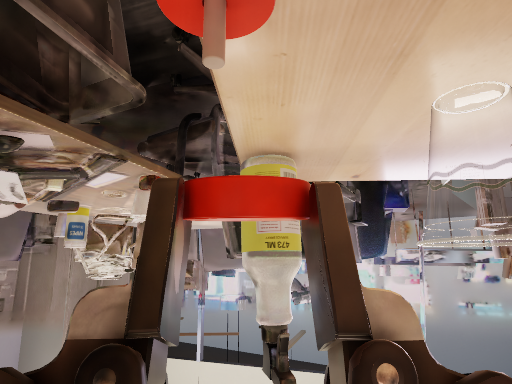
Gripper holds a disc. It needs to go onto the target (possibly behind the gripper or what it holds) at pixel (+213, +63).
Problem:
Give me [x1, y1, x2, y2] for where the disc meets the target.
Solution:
[100, 0, 360, 260]
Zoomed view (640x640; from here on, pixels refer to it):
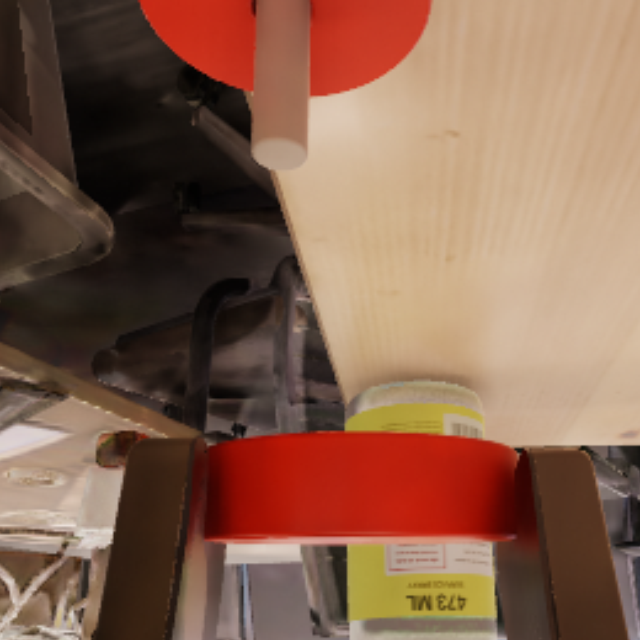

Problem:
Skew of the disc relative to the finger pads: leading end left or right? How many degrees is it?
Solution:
0°

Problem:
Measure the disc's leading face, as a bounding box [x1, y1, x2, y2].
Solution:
[199, 430, 517, 470]

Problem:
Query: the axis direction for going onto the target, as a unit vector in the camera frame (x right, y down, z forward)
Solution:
[-0.01, -0.98, 0.21]

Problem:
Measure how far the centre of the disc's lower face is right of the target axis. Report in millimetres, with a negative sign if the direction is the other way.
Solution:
9.9

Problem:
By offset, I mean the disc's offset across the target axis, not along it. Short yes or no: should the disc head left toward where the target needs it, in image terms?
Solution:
Yes

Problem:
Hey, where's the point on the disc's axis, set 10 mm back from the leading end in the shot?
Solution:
(359, 539)

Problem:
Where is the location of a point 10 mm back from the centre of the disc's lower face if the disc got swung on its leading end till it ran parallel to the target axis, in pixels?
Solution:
(359, 538)

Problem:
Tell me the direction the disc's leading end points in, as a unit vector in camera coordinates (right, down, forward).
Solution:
[0.00, -0.99, 0.10]

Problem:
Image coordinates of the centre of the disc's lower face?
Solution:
(359, 454)

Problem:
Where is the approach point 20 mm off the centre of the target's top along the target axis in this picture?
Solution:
(276, 312)

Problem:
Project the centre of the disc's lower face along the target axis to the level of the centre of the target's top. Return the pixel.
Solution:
(360, 178)

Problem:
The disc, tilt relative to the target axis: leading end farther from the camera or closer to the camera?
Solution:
Closer

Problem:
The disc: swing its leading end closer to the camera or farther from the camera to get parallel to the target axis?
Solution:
Farther

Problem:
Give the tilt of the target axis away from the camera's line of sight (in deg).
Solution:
57°

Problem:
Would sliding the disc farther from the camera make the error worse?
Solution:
Yes

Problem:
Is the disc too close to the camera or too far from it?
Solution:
Too far
